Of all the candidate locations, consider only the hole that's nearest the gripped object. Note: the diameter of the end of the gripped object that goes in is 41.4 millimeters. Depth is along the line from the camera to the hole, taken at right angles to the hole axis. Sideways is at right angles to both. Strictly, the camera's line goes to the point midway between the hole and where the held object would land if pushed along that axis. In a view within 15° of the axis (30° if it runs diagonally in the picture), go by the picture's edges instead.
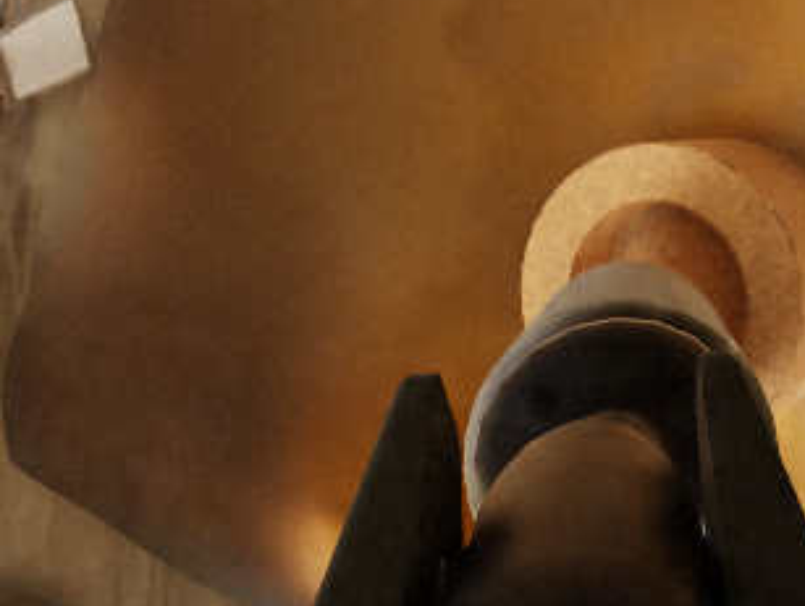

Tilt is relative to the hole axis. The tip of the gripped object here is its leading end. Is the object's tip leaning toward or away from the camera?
It's leaning away from the camera.

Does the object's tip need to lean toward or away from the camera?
It needs to lean toward the camera.

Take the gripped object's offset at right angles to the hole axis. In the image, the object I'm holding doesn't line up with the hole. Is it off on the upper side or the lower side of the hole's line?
lower

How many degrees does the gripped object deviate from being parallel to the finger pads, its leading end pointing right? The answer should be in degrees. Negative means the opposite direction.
0
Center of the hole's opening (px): [655, 298]
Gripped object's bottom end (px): [629, 362]
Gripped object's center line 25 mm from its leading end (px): [631, 382]
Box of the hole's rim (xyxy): [568, 200, 747, 398]
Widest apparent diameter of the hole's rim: 201 px
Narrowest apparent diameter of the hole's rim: 176 px
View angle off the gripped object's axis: 8°
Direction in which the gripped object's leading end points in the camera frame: [-0.05, 0.06, 1.00]
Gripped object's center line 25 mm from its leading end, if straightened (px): [569, 385]
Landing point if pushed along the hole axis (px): [659, 350]
